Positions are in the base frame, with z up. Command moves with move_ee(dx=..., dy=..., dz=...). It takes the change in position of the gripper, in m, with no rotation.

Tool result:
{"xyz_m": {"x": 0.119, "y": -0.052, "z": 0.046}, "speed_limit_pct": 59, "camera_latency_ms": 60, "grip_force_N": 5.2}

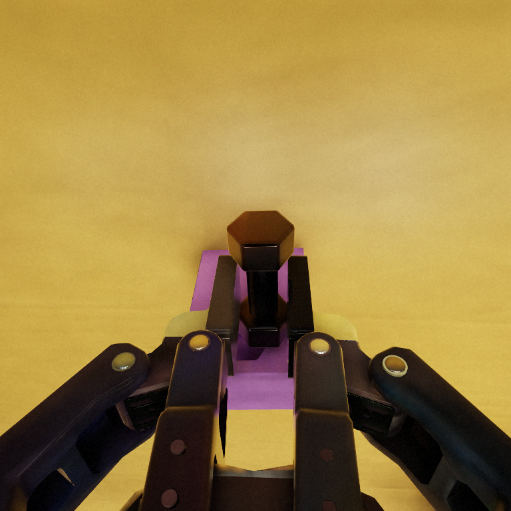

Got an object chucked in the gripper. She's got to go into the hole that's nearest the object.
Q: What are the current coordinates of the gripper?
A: {"x": 0.119, "y": -0.052, "z": 0.046}

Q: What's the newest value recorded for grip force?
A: 5.2 N
